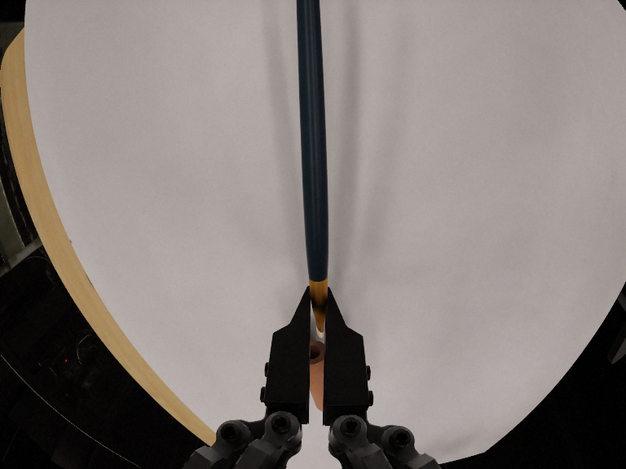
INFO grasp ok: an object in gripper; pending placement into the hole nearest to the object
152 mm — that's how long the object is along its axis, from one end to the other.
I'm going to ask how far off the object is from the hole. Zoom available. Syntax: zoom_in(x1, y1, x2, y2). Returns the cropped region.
zoom_in(270, 270, 370, 370)
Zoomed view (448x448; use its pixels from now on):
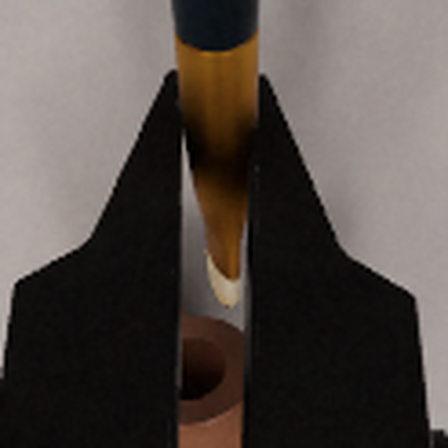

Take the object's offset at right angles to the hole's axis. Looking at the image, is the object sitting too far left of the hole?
No

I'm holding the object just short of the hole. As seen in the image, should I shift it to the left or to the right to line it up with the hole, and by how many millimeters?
To the left, 5.8 mm

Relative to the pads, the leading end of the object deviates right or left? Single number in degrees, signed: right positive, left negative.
2

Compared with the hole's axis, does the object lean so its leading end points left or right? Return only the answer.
Left

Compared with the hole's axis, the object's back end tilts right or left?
Right

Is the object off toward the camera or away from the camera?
away from the camera

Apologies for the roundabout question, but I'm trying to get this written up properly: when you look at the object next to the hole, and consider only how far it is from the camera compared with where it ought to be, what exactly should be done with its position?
Move it closer to the camera

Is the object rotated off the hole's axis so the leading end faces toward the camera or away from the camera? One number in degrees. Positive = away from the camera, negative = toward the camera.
9

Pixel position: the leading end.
(224, 298)

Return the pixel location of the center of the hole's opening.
(189, 368)

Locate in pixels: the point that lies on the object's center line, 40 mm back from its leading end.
(217, 55)

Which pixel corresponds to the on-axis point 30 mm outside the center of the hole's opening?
(136, 179)

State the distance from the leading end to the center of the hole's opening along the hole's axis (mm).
2.5 mm

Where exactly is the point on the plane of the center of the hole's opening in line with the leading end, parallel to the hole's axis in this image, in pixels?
(227, 312)
